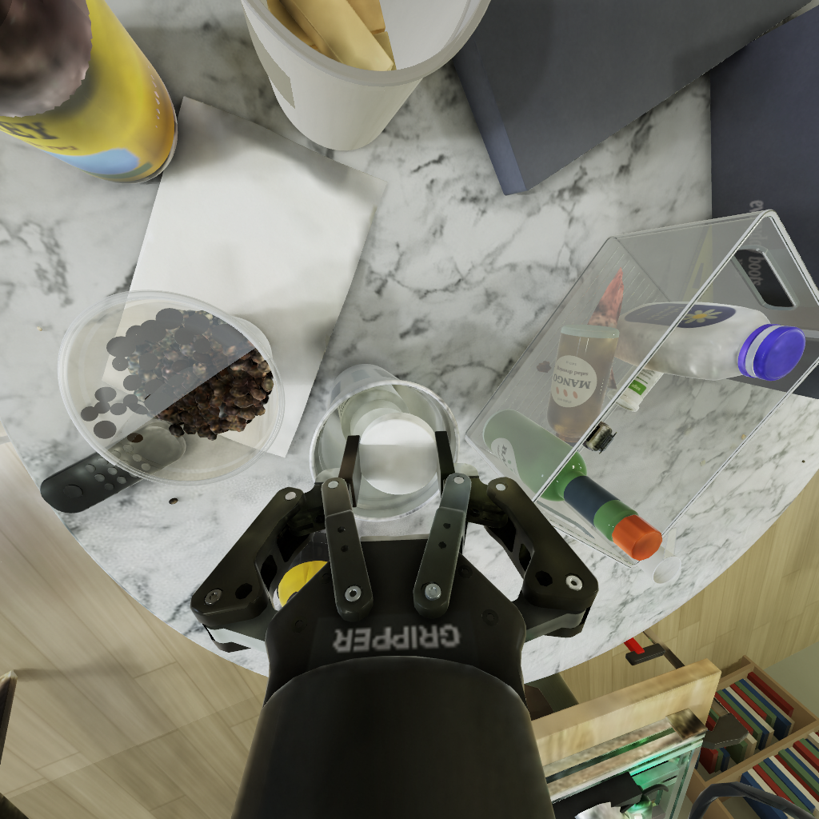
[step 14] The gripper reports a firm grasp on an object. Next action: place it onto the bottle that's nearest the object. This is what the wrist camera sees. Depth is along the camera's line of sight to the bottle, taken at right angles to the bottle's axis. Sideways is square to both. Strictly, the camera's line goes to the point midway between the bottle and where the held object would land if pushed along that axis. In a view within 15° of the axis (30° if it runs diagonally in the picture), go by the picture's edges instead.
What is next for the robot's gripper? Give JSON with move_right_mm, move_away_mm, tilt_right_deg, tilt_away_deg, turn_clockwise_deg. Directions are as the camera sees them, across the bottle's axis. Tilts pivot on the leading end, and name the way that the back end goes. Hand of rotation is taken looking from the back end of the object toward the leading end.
{"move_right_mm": -5.6, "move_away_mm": 3.3, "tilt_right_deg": 13, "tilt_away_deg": 9, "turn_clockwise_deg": 0}
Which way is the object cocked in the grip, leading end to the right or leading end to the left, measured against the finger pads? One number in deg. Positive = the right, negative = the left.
+1
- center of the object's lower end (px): (399,449)
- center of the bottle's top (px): (382,435)
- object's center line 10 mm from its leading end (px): (398,456)
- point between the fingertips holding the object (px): (398,444)
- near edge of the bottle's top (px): (370,410)
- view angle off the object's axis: 24°
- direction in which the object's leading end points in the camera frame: [0.01, -0.29, 0.96]
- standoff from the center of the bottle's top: 34 mm
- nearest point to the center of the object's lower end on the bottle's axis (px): (392,458)
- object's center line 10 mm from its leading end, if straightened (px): (402,457)
